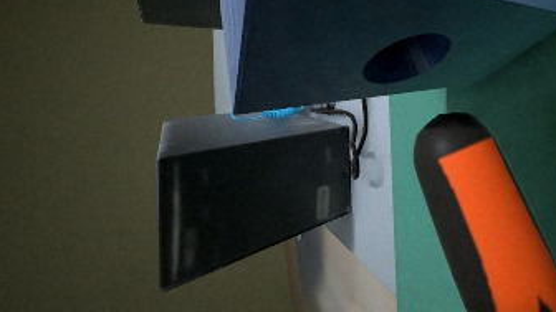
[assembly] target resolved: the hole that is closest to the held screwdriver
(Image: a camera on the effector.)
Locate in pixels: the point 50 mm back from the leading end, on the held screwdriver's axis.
(504, 268)
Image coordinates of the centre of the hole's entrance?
(408, 61)
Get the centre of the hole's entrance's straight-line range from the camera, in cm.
10.1 cm
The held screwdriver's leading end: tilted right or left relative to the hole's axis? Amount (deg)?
0°
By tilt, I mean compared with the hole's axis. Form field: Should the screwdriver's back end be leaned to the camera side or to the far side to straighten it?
The back end should be leaned 3° to the camera side.
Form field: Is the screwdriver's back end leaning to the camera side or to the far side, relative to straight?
The back end leans 3° to the far side.
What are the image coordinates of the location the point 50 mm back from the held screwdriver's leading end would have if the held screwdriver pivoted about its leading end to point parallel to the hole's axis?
(505, 272)
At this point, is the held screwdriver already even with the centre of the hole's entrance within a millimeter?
no
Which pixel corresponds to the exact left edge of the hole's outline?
(365, 79)
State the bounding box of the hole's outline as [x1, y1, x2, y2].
[362, 33, 450, 83]
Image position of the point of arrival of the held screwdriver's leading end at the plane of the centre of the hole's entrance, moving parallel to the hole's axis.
(415, 59)
